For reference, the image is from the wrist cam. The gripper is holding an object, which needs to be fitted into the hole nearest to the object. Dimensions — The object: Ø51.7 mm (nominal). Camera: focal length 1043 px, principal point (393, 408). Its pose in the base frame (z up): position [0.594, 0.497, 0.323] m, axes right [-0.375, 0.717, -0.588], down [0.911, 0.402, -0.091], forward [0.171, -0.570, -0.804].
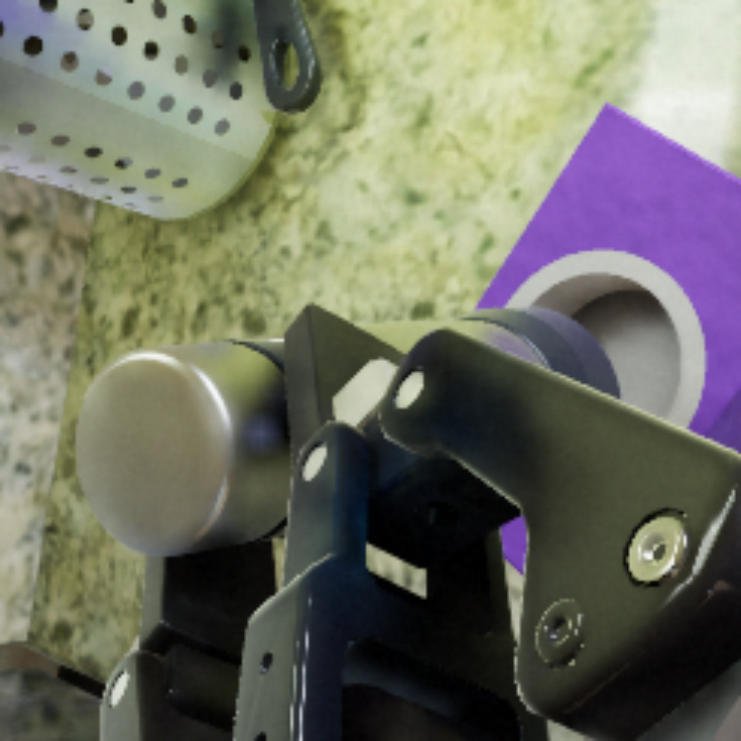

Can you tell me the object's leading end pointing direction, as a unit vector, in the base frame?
[-0.08, -0.15, -0.98]

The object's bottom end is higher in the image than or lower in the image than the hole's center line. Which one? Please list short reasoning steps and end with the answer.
Leading end at (527, 406), hole at (587, 368)
Gap along the axis ≈ 33.6 mm
Pushed straight in, it lands at (584, 417)
Its miss has a component of 48.7 px toward the bottom of the picture
Scale that way ≈ 3.49 px/mm
Offset = 48.7 / 3.49 = 14.0 mm
So: Lower

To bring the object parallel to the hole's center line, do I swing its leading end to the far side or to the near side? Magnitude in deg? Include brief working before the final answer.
Leading end at (527, 406)
50 mm back along its center line: (438, 417)
If it were straight, that would be at (418, 385)
The difference has a component of 25.0 px to the near side
At about 3.73 px/mm, that's 25.0 / 3.73 = 6.7 mm
Its tail end leans asin(6.7 / 50) = 8° that way, so its leading end points to the far side
So: Near side, 8°

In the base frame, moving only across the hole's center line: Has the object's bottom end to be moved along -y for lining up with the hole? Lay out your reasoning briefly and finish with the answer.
Move toward the bottom of the picture ≈ -14.0 mm, along [0.98, 0.20, 0.00]
Move to the far side ≈ 2.5 mm, along [0.20, -0.98, 0.00]
y: -14.0 × 0.2 + 2.5 × -0.98 = -5.2 mm
So: Yes

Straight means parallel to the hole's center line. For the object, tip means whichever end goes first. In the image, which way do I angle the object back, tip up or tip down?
Tip down

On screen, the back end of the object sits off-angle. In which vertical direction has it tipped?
Down

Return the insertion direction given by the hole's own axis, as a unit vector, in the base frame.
[0.00, 0.00, -1.00]

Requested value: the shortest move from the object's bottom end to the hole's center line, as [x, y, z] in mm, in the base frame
[-13.2, -5.2, 0.0]
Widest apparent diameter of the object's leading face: 197 px
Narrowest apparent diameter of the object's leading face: 182 px
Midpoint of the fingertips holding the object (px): (277, 427)
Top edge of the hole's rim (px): (610, 273)
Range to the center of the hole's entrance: 30.5 cm
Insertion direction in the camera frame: [0.59, 0.09, 0.80]
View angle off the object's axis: 23°
